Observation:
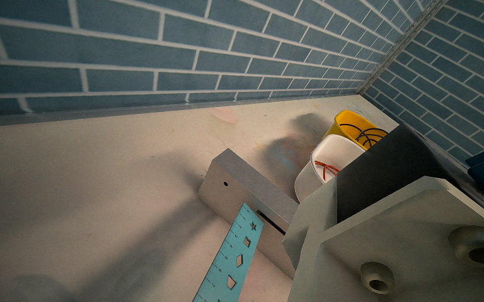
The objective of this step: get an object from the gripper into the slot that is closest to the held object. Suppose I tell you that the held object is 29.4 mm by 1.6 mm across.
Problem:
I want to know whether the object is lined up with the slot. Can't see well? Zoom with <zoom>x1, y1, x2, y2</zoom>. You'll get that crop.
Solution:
<zoom>120, 102, 320, 302</zoom>
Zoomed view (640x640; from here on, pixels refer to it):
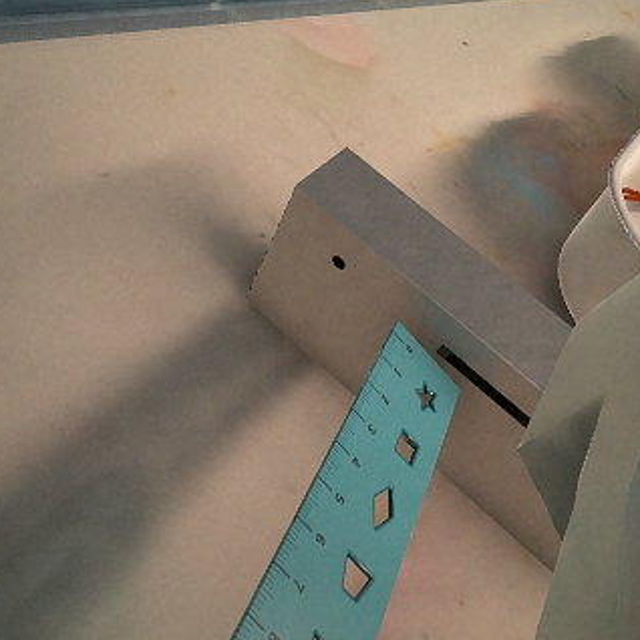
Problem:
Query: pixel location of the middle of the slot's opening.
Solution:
x=490, y=391
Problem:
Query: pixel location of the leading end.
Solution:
x=428, y=356
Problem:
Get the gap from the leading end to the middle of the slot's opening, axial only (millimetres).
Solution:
3.4 mm
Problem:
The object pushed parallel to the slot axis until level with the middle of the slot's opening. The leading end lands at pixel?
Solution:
x=433, y=348
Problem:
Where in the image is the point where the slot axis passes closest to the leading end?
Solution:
x=486, y=400
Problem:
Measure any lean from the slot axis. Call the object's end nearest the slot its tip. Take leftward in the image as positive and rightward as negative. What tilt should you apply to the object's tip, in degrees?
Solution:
-9°
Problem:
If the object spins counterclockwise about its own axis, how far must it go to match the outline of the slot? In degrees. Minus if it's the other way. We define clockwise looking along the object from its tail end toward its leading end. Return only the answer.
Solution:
19
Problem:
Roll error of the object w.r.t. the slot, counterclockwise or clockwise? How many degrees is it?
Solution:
Clockwise, 19 degrees
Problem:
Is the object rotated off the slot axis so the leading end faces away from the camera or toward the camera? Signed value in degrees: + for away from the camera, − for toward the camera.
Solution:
7
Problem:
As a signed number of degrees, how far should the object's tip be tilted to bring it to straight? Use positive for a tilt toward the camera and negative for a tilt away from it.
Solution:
+7°
